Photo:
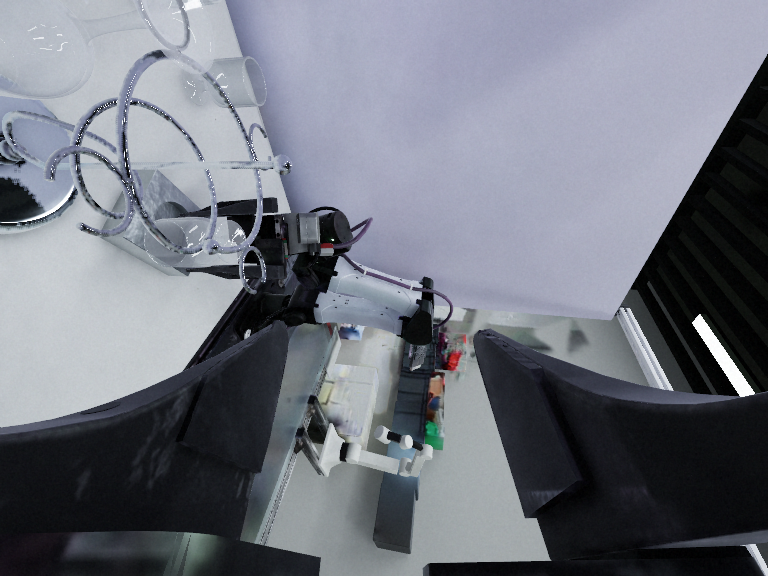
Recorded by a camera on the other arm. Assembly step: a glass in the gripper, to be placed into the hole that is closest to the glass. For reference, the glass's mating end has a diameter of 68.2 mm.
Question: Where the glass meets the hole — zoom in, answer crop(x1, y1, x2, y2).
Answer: crop(90, 140, 280, 330)
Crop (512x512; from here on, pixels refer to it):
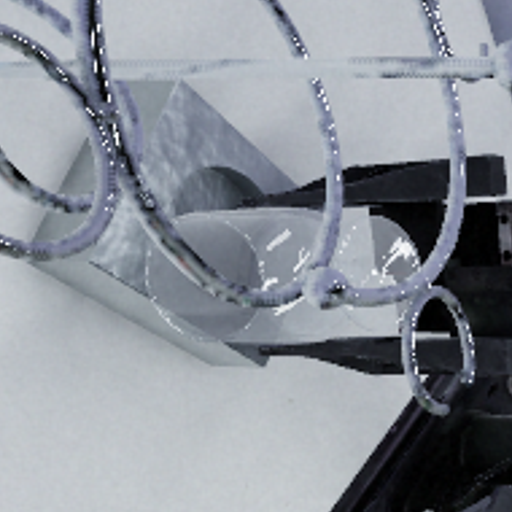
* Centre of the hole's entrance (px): [227, 234]
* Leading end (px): [209, 278]
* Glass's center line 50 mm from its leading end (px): [282, 276]
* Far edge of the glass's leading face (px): [266, 278]
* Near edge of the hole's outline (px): [168, 231]
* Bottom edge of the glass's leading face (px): [216, 342]
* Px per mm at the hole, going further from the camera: 1.5
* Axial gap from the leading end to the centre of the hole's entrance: 0.0050 m
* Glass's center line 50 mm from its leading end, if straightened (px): [292, 281]
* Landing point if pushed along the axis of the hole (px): [201, 278]

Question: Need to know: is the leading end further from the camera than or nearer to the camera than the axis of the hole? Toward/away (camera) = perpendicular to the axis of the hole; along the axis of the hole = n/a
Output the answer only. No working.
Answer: Nearer

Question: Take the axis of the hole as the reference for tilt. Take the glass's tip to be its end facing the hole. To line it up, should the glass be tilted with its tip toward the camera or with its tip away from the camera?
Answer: Tilt it 7° with its tip toward the camera.

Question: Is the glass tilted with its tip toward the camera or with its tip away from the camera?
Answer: It's tilted 7° with its tip away from the camera.

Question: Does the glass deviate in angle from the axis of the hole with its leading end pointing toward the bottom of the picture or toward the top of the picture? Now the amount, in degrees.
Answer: Down, 3 degrees

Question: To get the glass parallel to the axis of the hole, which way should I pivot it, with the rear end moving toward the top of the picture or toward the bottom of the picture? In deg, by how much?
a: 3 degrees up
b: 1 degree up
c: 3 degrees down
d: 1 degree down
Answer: c
